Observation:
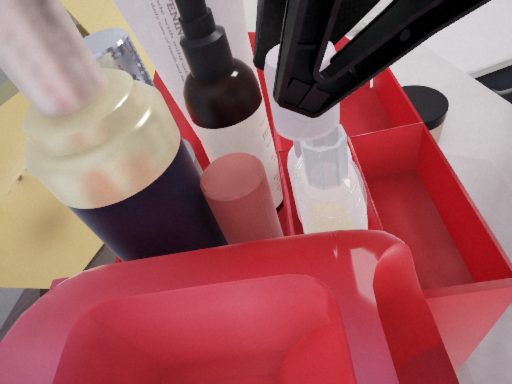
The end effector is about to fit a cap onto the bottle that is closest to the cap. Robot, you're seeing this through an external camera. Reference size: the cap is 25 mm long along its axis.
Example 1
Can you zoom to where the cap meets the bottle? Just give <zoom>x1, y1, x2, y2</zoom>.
<zoom>240, 50, 380, 190</zoom>
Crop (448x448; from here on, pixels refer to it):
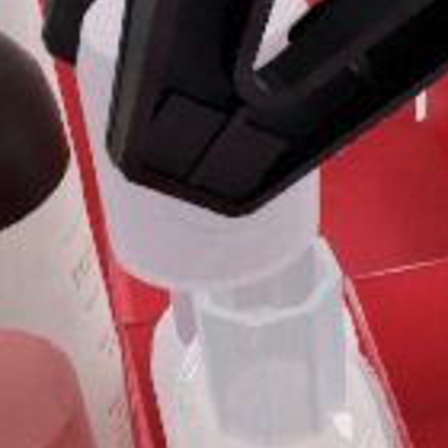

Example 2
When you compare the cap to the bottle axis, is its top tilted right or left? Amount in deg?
Right, 1°

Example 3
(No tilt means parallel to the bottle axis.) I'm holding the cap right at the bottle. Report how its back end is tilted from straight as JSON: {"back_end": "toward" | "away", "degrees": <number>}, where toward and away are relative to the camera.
{"back_end": "away", "degrees": 2}

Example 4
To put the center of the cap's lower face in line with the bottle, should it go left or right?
Right

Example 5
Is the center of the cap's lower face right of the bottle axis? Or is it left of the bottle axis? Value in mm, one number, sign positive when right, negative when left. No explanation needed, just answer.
-4.7

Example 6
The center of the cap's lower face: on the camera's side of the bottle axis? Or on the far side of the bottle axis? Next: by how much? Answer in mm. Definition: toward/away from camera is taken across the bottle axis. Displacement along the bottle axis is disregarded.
Camera's side, 3.0 mm

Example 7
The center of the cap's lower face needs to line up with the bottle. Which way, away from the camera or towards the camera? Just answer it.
Away
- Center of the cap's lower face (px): (212, 226)
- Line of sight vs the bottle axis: 50°
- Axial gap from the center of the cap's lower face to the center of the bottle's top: 9.7 mm
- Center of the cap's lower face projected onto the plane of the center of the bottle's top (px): (222, 297)
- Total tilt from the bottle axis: 3°
